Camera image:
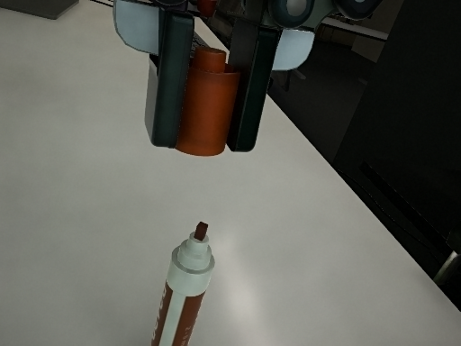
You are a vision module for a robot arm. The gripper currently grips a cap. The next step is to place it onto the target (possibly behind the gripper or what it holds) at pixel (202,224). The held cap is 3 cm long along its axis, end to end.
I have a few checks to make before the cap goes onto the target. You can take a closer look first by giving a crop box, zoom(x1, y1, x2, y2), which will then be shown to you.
zoom(40, 0, 300, 260)
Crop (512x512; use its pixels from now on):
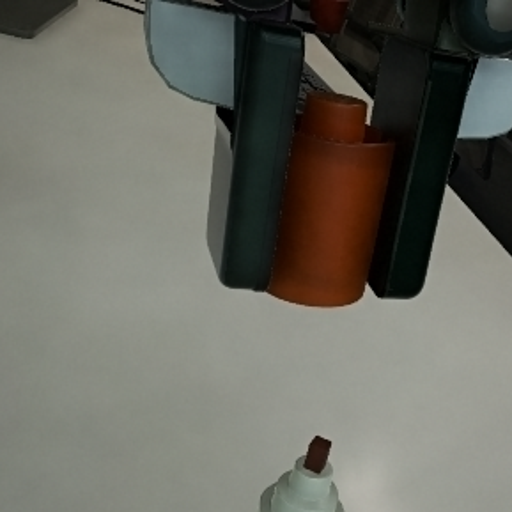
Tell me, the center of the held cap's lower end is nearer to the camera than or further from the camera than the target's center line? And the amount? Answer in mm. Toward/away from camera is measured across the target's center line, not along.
Nearer, 4.9 mm
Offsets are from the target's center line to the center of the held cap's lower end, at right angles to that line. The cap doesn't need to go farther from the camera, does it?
Yes, it does.
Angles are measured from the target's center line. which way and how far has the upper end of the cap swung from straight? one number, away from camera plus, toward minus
+3°
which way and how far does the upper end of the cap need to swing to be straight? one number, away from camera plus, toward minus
-3°
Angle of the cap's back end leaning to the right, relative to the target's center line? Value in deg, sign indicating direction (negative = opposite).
-5
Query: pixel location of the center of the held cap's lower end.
[309, 285]
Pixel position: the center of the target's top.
[321, 442]
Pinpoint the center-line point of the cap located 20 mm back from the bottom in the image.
[327, 165]
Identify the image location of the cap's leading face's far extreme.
[316, 266]
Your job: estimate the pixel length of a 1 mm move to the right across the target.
5.2
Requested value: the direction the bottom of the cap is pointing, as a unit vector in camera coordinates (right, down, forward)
[-0.17, 0.89, 0.43]
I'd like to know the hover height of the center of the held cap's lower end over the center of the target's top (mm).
34.0 mm
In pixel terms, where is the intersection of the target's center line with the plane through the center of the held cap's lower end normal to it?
[365, 287]
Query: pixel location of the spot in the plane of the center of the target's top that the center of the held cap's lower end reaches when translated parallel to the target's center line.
[270, 445]
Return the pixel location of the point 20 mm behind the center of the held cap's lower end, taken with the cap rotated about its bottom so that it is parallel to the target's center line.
[337, 169]
